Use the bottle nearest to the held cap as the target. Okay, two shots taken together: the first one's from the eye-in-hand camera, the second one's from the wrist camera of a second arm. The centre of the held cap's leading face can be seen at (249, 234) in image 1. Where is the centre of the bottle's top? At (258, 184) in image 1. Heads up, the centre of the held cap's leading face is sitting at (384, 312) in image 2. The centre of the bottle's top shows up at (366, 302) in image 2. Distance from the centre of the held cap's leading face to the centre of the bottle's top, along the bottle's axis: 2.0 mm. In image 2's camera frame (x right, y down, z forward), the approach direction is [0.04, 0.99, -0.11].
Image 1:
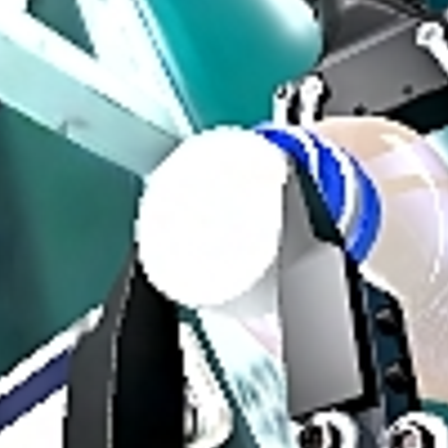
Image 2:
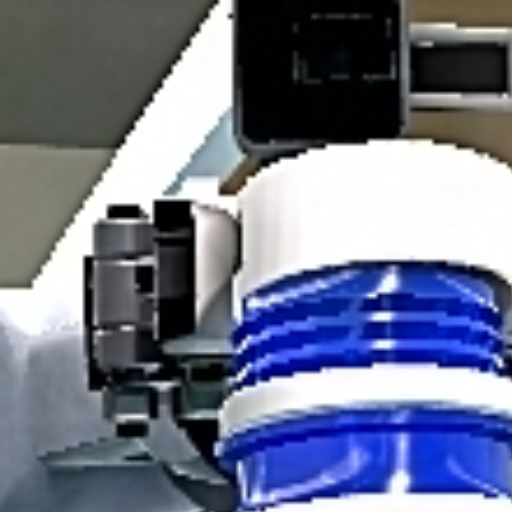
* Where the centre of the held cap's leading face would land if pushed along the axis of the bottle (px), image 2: (385, 328)
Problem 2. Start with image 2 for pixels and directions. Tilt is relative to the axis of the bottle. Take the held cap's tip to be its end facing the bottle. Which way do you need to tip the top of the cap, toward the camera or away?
toward
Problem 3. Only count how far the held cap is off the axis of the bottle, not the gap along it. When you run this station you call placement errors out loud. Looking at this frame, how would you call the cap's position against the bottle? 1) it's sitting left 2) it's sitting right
2
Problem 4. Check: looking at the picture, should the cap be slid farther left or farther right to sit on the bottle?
Farther left
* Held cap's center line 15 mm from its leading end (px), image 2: (379, 200)
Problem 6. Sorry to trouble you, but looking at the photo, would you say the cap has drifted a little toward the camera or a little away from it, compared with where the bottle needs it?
away
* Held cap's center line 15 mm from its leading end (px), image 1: (207, 213)
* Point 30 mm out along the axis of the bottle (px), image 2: (355, 64)
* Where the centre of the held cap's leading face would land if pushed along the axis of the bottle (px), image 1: (255, 237)
